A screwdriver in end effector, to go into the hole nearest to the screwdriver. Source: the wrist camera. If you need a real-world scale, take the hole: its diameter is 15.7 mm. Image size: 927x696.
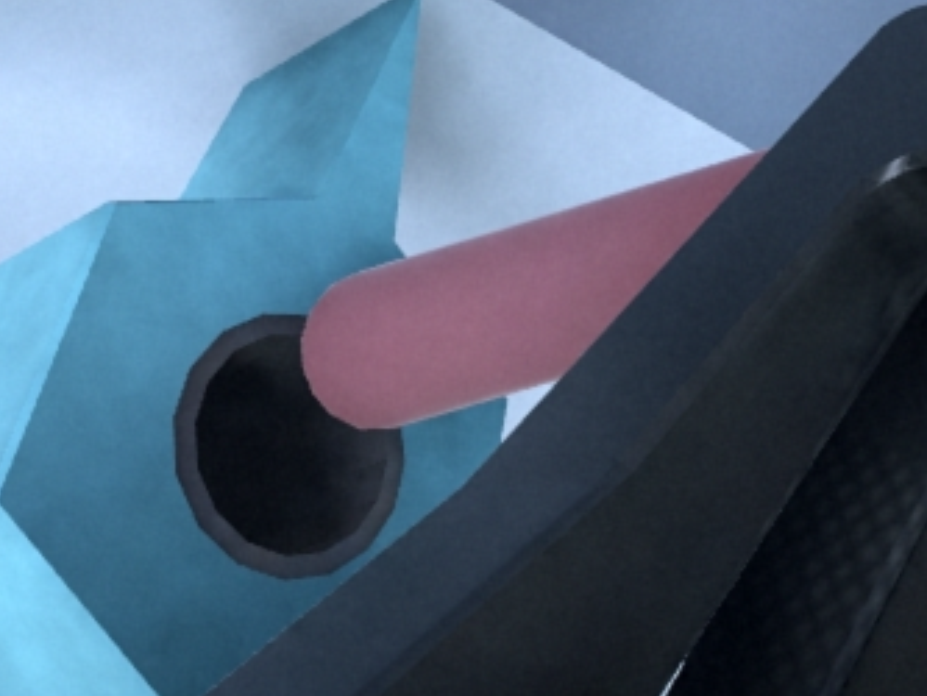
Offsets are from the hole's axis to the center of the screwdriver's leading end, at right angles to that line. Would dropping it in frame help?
Yes

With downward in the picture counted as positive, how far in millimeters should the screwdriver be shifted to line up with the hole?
+4.3 mm

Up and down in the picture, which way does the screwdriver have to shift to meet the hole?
Down

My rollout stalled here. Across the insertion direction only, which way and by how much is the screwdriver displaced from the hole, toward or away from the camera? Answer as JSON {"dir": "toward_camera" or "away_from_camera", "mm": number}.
{"dir": "away_from_camera", "mm": 5.8}

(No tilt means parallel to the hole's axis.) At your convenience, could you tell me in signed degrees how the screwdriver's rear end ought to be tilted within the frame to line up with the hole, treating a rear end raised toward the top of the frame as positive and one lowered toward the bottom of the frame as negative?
+4°

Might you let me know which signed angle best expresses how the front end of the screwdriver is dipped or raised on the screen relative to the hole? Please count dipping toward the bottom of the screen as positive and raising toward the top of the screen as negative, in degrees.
-4°
